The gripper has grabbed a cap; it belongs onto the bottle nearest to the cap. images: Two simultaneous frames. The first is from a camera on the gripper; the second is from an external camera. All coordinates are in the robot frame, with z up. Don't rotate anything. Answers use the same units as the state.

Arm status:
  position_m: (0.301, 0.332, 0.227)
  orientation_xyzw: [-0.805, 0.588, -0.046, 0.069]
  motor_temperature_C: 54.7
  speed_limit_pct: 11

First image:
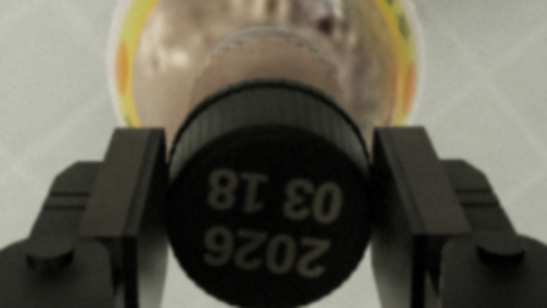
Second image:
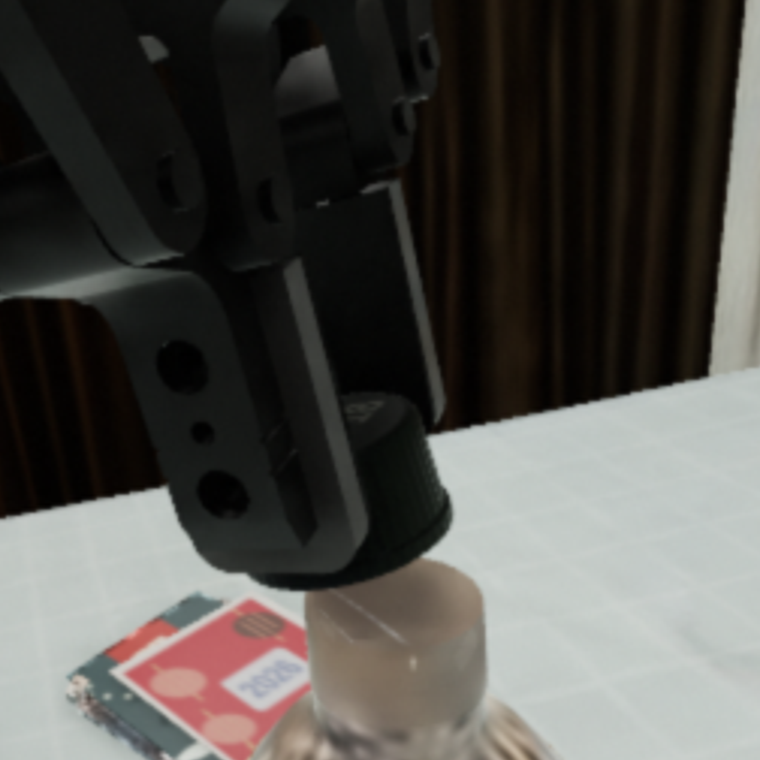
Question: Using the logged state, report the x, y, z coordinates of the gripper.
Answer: (0.301, 0.332, 0.227)
